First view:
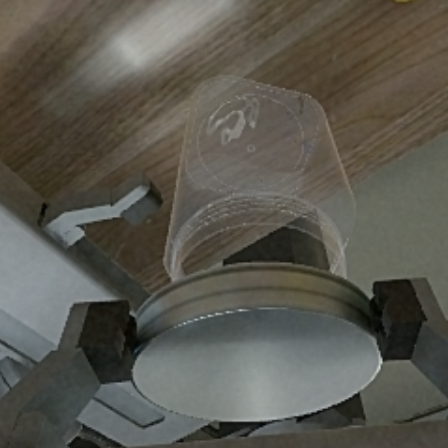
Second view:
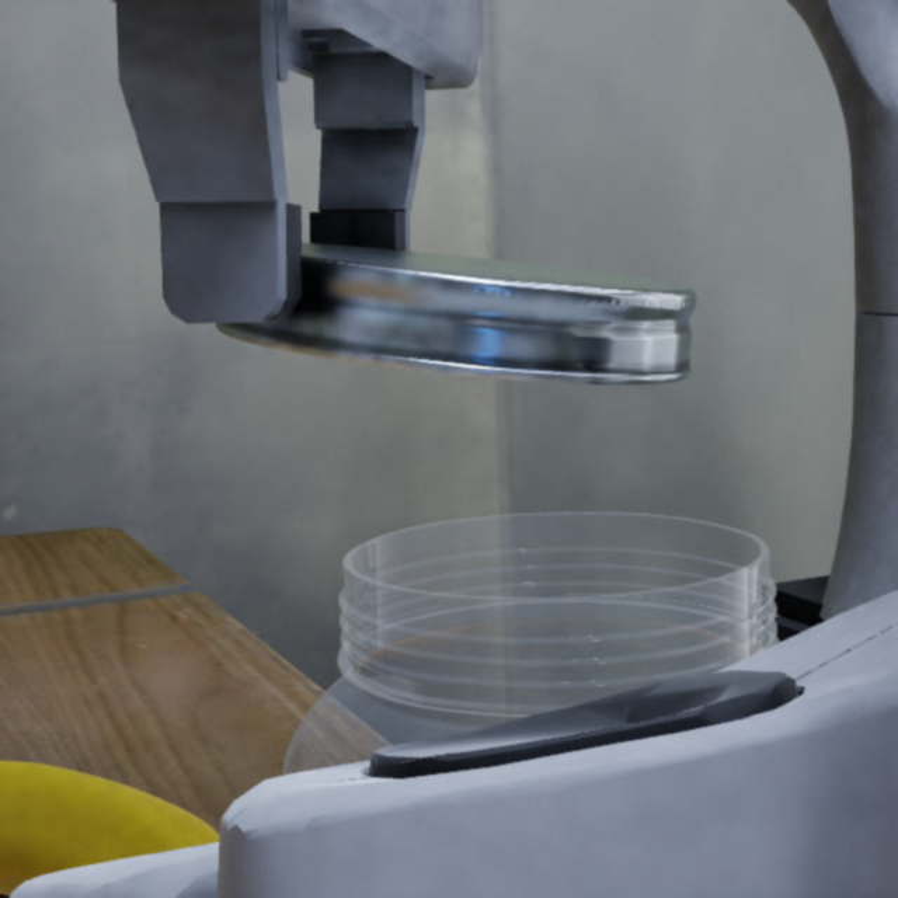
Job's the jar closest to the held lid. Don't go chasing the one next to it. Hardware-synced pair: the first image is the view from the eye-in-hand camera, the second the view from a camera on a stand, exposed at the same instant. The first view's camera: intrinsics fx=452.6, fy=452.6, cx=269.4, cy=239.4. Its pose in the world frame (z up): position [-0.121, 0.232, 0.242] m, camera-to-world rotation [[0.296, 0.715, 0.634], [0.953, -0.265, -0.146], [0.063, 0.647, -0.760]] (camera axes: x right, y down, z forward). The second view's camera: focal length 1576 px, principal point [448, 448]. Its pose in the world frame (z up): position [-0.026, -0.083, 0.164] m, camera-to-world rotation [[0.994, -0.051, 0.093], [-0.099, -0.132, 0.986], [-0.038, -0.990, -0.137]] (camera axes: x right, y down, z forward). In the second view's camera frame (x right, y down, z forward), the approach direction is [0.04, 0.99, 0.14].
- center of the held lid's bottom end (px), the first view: [255, 336]
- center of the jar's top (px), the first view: [260, 290]
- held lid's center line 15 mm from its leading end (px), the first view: [258, 376]
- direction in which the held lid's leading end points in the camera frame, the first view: [-0.07, -0.75, 0.66]
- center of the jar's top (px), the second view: [553, 549]
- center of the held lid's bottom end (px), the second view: [453, 349]
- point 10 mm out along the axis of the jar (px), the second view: [552, 494]
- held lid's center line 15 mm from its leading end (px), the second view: [462, 264]
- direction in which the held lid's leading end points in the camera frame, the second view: [-0.10, 0.98, 0.16]
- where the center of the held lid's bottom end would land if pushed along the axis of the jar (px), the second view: [461, 552]
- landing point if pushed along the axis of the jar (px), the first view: [252, 263]

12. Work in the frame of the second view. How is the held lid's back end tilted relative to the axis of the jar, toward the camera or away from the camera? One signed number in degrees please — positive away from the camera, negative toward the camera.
-1

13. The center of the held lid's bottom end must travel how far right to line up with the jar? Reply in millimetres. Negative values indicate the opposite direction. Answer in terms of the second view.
16.7

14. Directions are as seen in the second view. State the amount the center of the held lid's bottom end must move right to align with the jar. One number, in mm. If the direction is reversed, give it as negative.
16.7

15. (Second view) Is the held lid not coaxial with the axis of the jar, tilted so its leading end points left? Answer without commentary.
yes

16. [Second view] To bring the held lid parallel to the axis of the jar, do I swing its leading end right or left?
right
